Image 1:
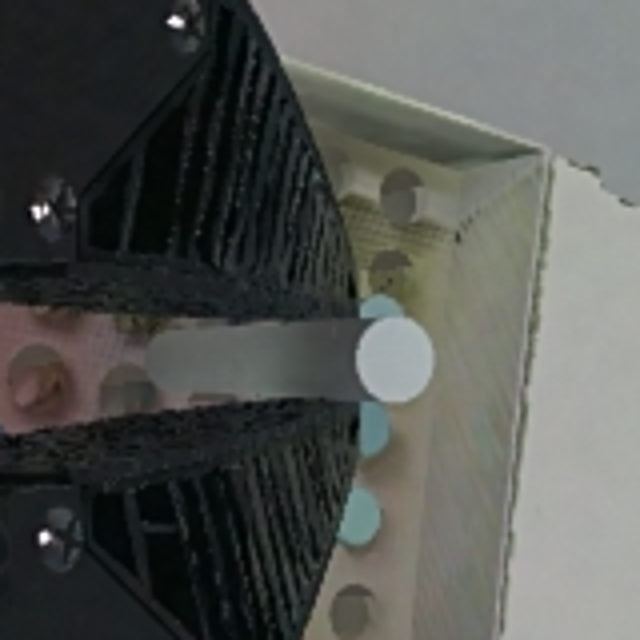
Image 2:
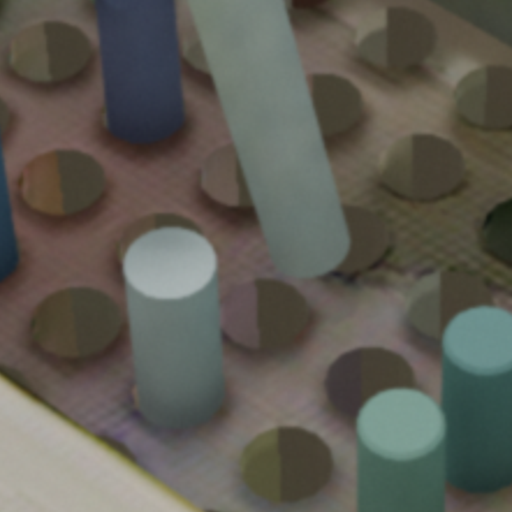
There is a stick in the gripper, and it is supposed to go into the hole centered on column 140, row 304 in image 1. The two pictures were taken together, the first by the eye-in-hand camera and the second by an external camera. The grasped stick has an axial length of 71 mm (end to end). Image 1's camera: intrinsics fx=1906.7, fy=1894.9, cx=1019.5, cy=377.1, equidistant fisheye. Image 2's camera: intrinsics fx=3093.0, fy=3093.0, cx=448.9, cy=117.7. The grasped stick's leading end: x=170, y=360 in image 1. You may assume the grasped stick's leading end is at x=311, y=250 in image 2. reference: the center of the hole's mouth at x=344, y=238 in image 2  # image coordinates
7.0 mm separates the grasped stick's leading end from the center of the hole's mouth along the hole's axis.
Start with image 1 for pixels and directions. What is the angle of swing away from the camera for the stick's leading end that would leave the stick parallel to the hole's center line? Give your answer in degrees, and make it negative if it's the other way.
-10

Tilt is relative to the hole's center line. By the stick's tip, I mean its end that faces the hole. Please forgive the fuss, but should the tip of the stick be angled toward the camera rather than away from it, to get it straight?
Yes

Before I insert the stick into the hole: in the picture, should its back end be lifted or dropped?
Lifted

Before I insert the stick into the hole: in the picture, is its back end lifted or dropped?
Dropped
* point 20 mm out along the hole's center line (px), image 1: x=211, y=290
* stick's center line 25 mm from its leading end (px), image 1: x=235, y=360
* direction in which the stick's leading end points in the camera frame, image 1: [-0.70, -0.01, 0.72]
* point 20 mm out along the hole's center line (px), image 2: x=342, y=104
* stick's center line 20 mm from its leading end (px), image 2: x=269, y=111
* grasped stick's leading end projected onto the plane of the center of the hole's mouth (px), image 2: x=312, y=295
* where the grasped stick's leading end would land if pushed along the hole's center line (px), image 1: x=146, y=363
